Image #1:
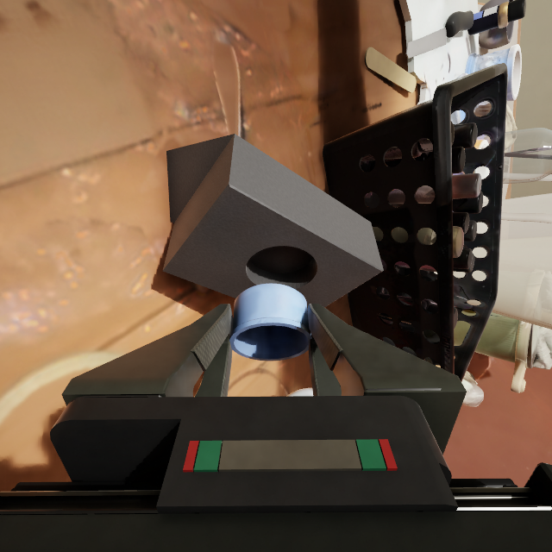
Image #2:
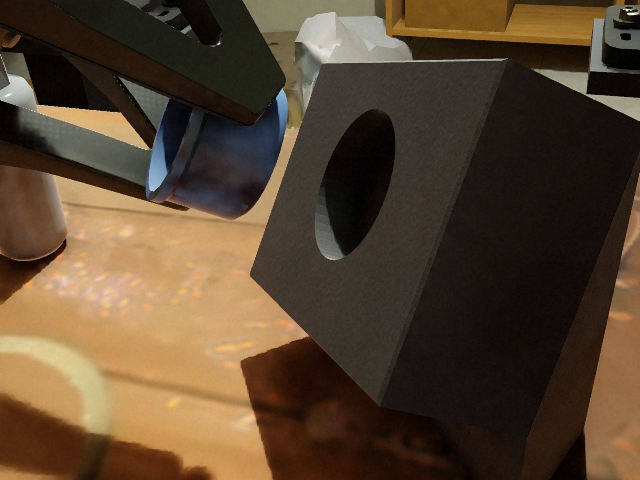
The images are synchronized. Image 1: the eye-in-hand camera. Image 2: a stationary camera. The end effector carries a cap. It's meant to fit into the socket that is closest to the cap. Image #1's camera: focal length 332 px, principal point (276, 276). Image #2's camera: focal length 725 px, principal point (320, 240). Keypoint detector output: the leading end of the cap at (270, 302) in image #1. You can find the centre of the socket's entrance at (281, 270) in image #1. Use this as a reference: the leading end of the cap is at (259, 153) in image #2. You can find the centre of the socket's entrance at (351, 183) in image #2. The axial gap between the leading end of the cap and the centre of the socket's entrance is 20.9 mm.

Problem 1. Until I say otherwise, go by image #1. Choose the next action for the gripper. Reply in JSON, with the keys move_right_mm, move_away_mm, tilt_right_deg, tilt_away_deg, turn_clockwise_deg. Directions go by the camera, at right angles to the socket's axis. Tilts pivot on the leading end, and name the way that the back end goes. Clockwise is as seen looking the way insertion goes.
{"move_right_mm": 5.4, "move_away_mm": 3.6, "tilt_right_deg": 0, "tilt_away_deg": 0, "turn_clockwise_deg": 0}
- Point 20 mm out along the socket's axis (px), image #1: (282, 304)
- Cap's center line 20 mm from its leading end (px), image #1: (270, 343)
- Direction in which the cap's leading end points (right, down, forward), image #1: [-0.02, -0.79, 0.61]
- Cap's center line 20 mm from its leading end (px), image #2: (173, 122)
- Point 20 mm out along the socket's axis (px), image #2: (271, 156)
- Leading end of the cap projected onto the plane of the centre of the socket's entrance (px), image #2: (340, 181)
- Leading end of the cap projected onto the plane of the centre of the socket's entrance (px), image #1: (270, 265)
